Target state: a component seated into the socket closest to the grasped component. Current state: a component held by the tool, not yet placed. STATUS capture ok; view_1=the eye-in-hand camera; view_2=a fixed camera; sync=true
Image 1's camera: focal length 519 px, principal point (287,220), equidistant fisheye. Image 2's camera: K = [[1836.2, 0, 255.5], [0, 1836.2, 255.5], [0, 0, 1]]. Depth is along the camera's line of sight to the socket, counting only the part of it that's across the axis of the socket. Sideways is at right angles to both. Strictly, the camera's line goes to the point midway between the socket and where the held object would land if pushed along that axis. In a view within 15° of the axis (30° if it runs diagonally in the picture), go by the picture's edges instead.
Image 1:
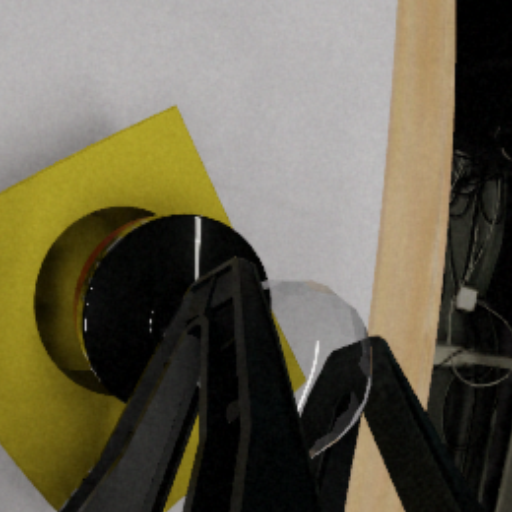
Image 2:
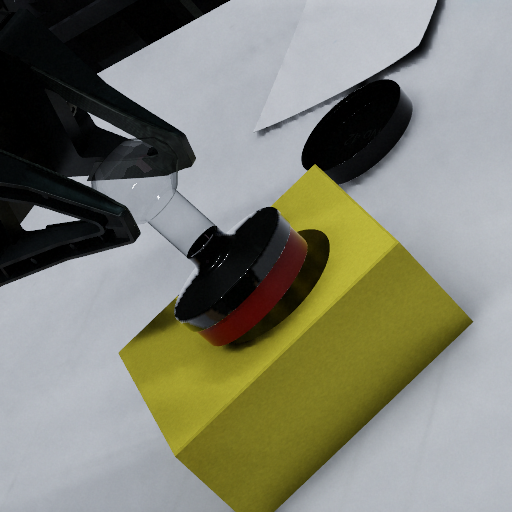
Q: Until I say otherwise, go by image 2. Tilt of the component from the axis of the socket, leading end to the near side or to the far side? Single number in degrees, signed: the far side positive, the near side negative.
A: -8.1
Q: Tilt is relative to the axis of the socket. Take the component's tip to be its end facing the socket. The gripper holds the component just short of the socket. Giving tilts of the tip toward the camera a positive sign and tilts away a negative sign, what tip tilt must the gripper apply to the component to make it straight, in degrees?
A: -8.1°
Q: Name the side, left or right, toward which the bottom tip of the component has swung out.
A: right
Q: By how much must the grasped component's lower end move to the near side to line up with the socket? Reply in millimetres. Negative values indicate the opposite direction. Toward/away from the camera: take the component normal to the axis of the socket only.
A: -6.2
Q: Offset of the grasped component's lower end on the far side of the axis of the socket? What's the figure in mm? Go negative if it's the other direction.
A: -6.2
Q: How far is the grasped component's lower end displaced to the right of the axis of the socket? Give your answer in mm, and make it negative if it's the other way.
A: -5.1
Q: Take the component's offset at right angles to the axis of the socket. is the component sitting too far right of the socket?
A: no
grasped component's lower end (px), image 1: (160,306)
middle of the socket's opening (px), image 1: (126,302)
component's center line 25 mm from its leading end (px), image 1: (201,328)
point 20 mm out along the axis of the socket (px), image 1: (159,309)
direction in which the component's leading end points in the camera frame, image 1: [-0.58, -0.07, 0.81]
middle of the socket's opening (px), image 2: (271,285)
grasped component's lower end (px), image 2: (257,291)
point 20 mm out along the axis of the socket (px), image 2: (235,249)
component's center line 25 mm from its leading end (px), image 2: (206,246)
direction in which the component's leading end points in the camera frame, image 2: [0.71, 0.64, 0.29]
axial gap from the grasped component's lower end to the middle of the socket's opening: 5.1 mm
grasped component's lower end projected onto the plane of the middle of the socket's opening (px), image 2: (266,301)
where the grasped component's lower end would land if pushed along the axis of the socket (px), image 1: (152,304)
